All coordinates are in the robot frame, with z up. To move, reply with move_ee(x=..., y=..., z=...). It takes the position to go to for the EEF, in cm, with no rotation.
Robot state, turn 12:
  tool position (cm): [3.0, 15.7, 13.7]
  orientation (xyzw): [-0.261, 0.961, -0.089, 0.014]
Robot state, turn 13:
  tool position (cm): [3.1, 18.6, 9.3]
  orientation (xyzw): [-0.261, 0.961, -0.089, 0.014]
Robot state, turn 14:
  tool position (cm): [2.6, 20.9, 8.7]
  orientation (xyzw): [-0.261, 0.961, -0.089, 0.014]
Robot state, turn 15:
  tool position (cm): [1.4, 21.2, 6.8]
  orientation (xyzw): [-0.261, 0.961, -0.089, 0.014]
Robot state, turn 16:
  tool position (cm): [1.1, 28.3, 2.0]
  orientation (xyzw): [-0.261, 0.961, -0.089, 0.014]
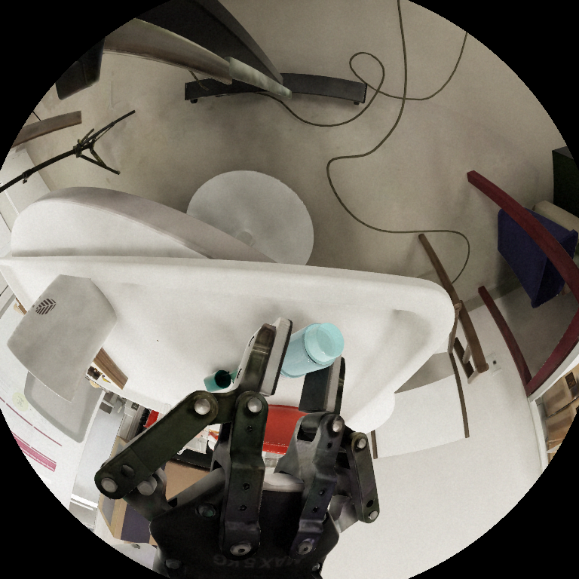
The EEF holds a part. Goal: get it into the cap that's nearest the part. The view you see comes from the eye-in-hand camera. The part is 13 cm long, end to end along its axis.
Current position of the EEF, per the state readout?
[1.1, 28.3, 2.0]
